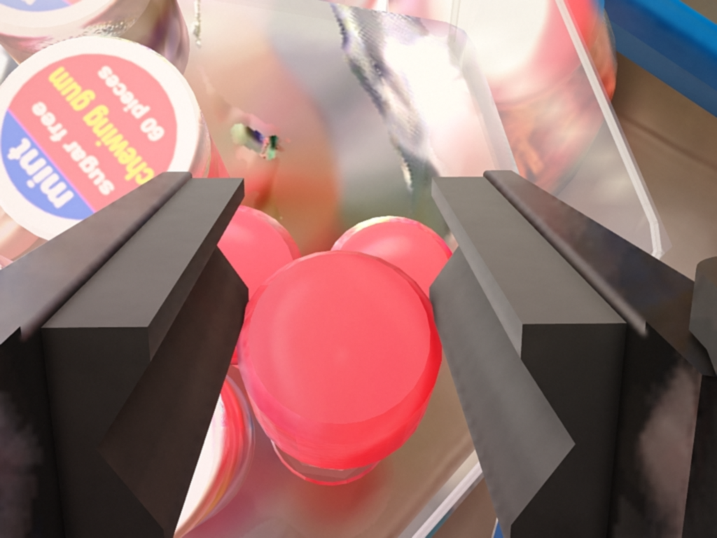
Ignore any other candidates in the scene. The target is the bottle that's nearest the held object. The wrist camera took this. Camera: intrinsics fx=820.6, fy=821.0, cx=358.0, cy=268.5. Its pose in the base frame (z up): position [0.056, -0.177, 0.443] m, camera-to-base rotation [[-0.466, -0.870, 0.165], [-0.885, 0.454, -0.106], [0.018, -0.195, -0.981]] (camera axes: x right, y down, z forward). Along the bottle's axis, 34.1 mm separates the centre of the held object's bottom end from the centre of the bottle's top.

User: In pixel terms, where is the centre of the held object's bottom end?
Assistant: (339, 378)
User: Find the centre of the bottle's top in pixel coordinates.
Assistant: (329, 418)
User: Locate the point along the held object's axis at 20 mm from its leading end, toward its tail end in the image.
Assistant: (339, 333)
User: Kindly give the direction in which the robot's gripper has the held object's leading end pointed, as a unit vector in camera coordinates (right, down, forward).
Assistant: [-0.02, 0.43, 0.90]
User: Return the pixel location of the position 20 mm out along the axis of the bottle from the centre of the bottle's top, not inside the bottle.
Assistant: (327, 416)
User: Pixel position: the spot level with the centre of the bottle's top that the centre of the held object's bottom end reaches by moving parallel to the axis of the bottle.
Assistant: (340, 389)
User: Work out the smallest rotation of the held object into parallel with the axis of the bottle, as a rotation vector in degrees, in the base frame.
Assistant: [-7, -12, 0]
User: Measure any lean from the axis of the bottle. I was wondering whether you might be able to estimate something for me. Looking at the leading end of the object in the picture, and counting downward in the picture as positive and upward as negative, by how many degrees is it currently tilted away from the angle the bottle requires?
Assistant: +14°
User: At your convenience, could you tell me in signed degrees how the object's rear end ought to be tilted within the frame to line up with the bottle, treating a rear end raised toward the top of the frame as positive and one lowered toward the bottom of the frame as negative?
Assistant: -14°
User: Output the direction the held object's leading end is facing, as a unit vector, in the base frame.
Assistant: [-0.21, 0.11, -0.97]
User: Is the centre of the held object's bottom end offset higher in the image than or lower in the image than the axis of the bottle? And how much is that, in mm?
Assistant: Higher, 6 mm
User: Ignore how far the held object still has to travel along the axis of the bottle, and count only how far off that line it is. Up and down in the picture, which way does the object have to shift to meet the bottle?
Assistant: Down
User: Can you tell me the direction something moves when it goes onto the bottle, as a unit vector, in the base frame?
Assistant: [0.00, 0.00, -1.00]
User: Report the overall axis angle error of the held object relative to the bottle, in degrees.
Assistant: 14 degrees
